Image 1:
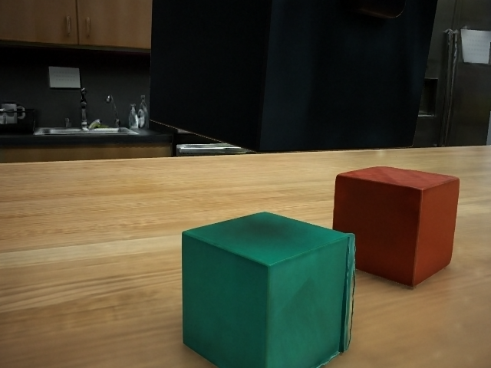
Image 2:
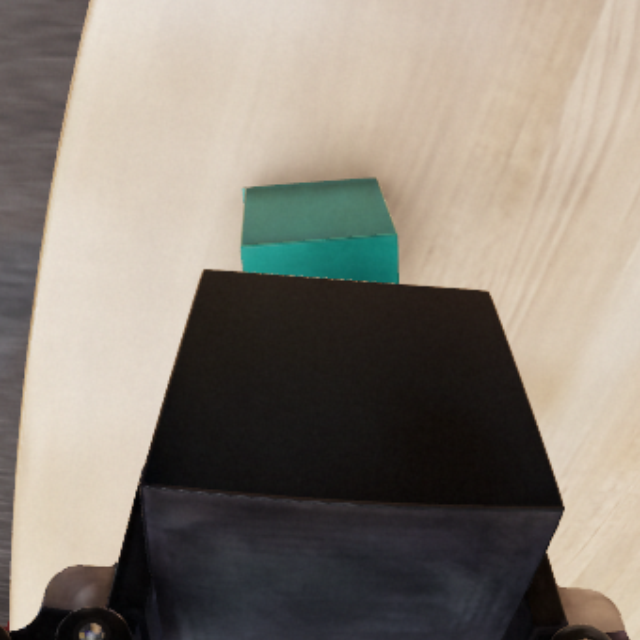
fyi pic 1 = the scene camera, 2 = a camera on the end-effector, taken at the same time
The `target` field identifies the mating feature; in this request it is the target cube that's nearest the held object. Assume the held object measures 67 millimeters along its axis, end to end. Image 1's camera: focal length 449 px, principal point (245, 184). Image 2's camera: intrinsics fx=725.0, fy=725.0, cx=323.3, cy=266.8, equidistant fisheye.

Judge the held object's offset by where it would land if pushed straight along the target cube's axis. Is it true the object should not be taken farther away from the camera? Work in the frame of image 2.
Yes
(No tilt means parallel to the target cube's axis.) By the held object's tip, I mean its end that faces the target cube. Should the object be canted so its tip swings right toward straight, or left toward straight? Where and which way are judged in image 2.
Left
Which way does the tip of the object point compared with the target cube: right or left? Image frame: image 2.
Right
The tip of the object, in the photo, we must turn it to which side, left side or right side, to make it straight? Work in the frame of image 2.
left
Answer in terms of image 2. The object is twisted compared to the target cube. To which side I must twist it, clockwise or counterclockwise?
Counterclockwise
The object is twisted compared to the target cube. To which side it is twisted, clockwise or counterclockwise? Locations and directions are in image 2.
Clockwise
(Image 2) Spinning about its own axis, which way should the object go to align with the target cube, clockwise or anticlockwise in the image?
It should go anticlockwise.
